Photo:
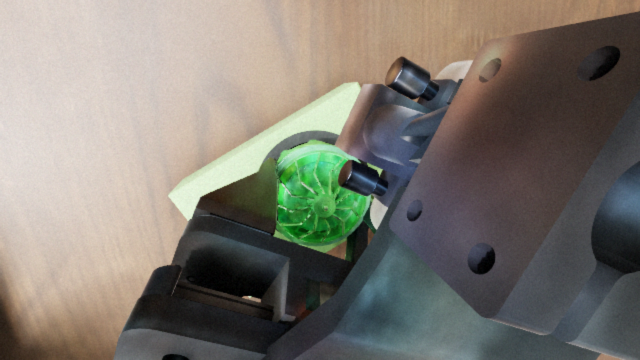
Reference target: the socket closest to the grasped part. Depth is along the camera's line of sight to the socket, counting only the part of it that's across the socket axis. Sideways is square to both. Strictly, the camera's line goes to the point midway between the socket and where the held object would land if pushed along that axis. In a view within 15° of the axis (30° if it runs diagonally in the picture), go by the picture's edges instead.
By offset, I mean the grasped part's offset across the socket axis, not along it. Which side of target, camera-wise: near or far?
Near.
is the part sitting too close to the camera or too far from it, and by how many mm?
too close to the camera, 3 mm
